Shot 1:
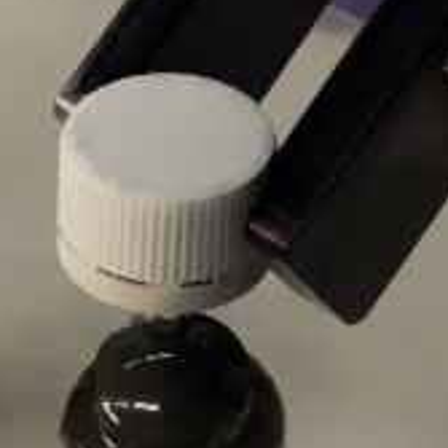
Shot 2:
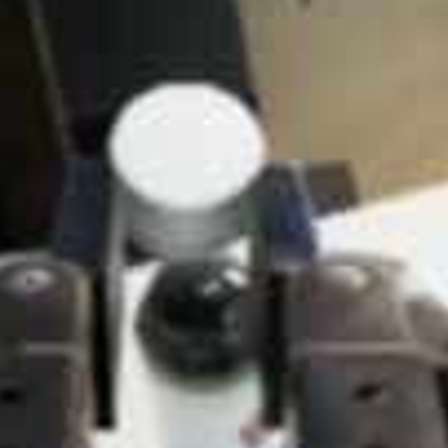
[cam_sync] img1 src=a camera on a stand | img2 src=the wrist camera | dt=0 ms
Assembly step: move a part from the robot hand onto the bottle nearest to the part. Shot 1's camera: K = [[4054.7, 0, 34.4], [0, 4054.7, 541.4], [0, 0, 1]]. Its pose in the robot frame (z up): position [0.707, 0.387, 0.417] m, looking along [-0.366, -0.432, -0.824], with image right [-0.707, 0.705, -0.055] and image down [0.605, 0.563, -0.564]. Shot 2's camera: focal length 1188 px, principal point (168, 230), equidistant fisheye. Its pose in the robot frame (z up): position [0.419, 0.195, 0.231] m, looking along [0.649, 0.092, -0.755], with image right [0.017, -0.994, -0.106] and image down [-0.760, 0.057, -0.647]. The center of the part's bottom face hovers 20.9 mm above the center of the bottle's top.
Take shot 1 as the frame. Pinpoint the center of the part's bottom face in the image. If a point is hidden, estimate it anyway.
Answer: (165, 246)
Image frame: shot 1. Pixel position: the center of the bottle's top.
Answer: (171, 370)
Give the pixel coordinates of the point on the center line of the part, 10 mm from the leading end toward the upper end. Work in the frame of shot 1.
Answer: (168, 165)
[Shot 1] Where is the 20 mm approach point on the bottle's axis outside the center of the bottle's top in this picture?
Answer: (165, 249)
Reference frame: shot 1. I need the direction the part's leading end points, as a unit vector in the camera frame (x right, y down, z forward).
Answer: [0.00, 0.73, 0.69]
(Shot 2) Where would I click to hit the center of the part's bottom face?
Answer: (185, 196)
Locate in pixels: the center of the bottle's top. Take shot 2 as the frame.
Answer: (199, 286)
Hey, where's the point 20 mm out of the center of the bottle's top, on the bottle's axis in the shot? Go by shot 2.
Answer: (187, 201)
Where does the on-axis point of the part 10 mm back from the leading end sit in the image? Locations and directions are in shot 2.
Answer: (186, 158)
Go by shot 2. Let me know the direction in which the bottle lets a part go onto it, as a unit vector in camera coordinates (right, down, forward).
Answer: [0.11, 0.65, 0.75]
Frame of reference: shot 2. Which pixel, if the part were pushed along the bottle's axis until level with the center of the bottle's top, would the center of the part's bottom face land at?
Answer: (197, 284)
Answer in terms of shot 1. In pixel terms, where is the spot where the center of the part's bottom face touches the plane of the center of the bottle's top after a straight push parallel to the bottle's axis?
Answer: (171, 373)
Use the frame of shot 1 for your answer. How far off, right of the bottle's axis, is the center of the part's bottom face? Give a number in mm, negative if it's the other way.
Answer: 0.0
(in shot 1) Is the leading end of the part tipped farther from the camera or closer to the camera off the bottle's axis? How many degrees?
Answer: closer, 12°
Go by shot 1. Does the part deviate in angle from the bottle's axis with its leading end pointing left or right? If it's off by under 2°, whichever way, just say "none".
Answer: left
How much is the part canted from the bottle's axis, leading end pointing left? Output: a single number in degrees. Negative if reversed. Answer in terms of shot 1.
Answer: +3
